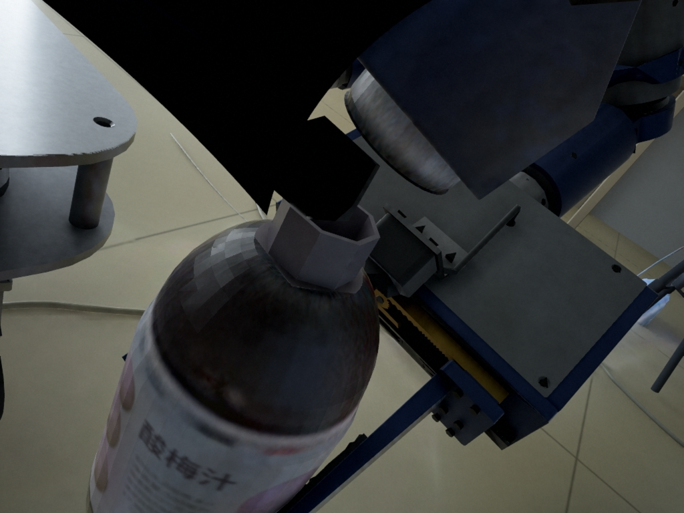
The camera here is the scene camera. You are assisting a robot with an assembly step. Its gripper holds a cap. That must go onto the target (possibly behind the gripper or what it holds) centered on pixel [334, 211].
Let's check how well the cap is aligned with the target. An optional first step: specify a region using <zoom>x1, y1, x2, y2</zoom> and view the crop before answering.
<zoom>220, 20, 480, 280</zoom>
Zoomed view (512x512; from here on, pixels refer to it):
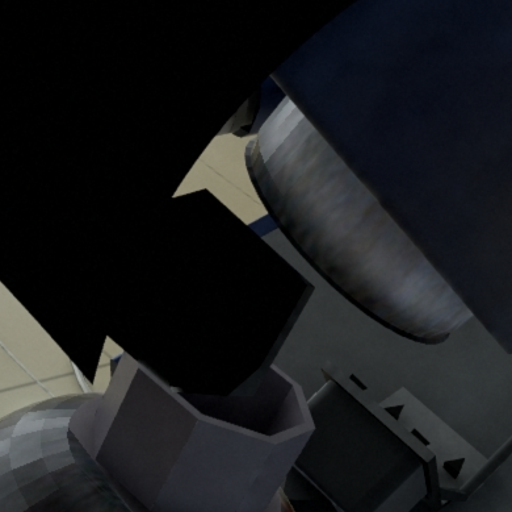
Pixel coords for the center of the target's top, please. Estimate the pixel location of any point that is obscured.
(225, 376)
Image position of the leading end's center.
(352, 237)
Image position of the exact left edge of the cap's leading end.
(249, 140)
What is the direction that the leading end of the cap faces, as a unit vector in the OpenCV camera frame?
[-0.62, 0.58, 0.54]
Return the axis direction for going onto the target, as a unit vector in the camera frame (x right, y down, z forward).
[-0.44, 0.74, 0.51]
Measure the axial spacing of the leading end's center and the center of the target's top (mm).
23.9 mm
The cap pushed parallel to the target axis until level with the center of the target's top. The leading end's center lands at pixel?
(259, 399)
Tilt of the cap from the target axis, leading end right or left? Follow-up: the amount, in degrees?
left, 14°
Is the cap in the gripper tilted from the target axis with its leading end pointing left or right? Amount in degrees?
left, 14°
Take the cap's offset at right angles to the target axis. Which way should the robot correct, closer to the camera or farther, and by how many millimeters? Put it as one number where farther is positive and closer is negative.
+0.9 mm
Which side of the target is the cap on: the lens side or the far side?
the lens side
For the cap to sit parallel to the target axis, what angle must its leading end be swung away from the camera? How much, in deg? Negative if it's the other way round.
-4
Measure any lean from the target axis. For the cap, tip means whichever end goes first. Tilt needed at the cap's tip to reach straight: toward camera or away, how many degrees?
Toward, 4°
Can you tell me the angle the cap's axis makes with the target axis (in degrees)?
14°
